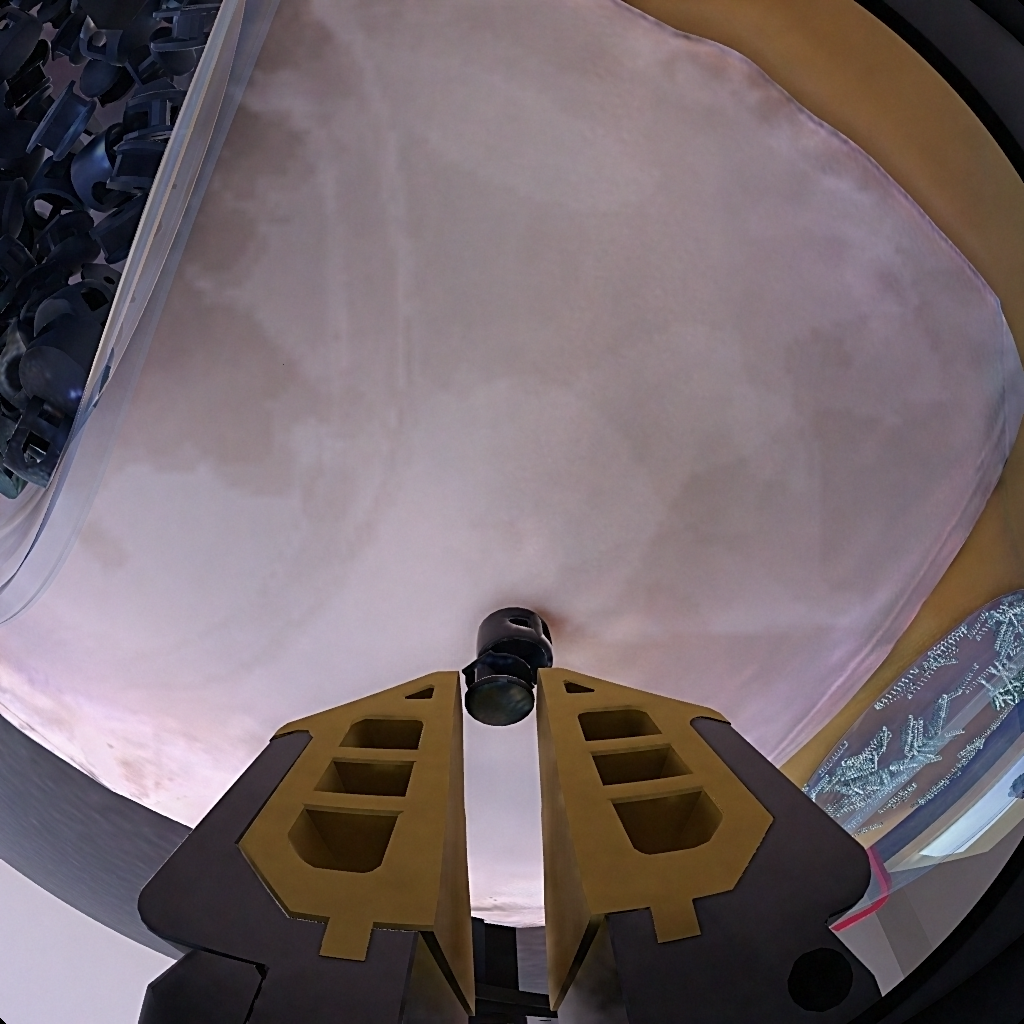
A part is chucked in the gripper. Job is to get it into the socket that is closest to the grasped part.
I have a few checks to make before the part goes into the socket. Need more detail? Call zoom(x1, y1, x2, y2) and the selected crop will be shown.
zoom(410, 580, 580, 750)
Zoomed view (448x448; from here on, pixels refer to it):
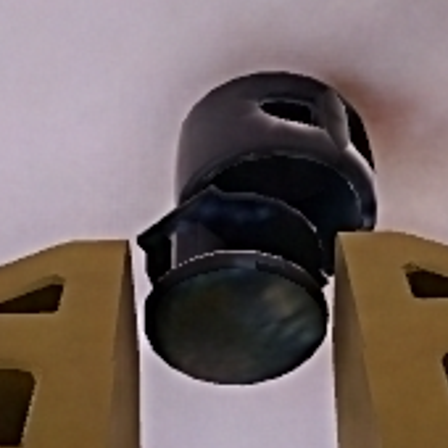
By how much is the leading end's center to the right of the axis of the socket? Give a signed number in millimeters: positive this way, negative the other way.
-3
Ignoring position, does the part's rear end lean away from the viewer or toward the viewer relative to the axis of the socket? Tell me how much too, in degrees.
1 deg away
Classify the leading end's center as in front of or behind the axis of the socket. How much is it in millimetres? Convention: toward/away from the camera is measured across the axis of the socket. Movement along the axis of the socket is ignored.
2 mm in front
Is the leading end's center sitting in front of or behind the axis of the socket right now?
In front
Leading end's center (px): (233, 255)
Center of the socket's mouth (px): (277, 222)
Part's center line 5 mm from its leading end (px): (235, 303)
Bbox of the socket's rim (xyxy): [194, 158, 360, 281]
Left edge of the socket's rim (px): (192, 225)
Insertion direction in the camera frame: [-0.04, -0.40, 0.91]
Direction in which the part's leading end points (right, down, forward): [-0.05, -0.42, 0.90]
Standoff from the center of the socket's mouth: 6 mm
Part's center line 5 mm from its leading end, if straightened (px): (234, 302)
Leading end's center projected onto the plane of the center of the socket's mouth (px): (232, 201)
